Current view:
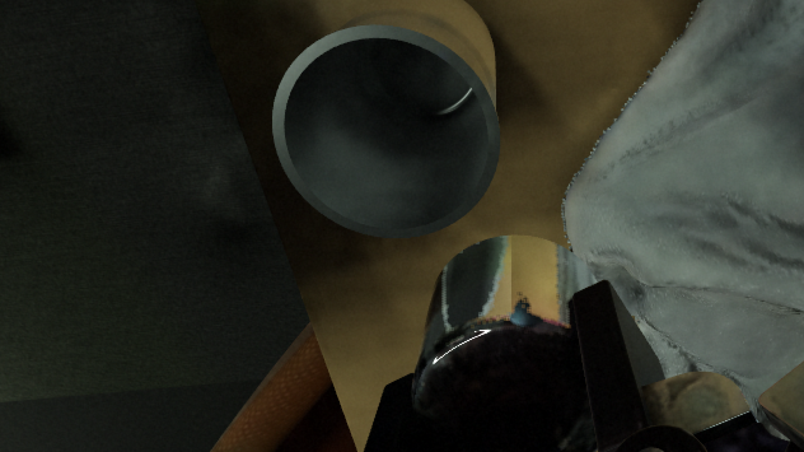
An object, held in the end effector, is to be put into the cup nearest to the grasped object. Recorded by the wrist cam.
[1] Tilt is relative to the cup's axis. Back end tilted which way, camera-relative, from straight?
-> Toward the camera.
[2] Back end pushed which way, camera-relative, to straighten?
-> Away from the camera.
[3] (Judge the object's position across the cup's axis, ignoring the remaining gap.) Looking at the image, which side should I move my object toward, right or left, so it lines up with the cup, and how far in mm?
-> Left, 36.8 mm
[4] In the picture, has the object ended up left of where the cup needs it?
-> No
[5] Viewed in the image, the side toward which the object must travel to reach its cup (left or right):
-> Left
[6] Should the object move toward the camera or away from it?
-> toward
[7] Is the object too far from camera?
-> Yes
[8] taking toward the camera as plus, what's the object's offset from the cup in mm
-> -18.7 mm
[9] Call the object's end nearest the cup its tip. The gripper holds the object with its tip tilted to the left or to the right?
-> The tip is tilted to the right.
